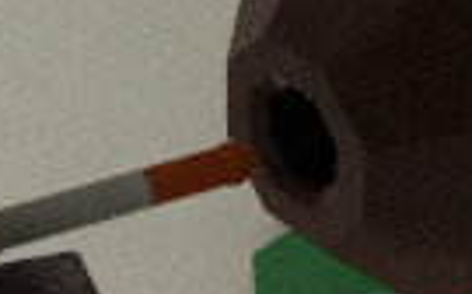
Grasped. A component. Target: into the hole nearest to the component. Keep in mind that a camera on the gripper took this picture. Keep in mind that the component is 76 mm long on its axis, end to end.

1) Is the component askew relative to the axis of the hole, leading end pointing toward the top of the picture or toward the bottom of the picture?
Down
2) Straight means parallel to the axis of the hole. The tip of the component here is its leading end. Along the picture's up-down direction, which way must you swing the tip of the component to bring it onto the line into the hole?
Upward
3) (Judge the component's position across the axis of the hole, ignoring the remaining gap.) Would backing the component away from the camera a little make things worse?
No
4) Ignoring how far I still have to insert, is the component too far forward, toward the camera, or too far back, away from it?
It's too far forward.
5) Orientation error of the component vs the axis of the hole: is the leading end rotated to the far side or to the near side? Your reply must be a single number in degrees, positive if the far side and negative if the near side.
-8
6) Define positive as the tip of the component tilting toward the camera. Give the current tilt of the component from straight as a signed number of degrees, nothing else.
8
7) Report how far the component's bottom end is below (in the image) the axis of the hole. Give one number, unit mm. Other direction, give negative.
-0.2
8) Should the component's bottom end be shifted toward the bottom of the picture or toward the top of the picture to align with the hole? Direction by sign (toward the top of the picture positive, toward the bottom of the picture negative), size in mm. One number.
-0.2
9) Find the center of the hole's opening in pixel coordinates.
(292, 142)
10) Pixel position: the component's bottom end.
(251, 157)
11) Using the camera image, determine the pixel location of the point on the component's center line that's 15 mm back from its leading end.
(115, 196)
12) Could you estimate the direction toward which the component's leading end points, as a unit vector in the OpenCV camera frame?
[0.94, -0.24, 0.25]
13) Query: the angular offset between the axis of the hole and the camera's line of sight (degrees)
58°
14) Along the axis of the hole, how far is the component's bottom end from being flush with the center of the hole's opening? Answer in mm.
7.5 mm
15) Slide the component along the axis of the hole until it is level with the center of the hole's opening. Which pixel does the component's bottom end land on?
(309, 132)
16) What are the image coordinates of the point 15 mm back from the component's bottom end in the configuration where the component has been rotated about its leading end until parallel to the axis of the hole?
(129, 209)
